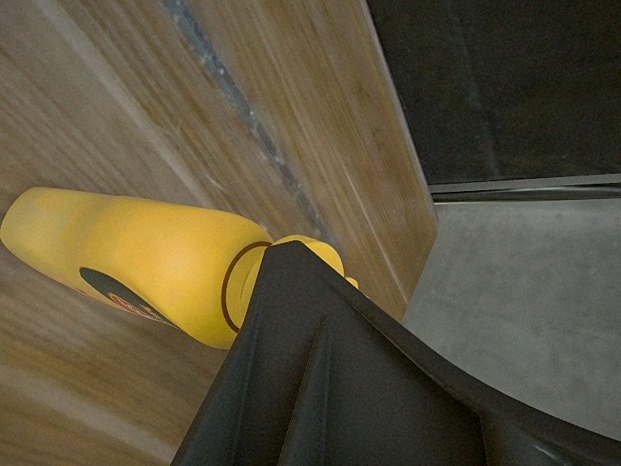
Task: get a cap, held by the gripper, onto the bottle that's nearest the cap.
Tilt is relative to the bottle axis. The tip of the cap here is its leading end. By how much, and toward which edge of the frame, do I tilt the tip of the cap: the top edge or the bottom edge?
9° toward the bottom edge
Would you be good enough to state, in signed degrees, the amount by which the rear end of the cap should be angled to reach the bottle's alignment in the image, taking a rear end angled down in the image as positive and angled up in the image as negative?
-9°
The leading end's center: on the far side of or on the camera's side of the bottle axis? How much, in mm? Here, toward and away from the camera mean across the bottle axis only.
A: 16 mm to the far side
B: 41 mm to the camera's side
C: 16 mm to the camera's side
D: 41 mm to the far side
C
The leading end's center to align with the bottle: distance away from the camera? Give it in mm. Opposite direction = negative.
16
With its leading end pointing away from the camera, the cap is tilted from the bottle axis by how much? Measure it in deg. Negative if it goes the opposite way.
1
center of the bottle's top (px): (272, 292)
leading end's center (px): (286, 290)
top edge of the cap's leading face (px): (306, 236)
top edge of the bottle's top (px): (283, 249)
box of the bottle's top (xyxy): [239, 248, 300, 336]
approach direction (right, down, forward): [-0.79, -0.10, 0.61]
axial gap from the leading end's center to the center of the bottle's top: 20 mm
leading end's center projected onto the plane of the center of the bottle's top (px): (246, 281)
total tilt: 9°
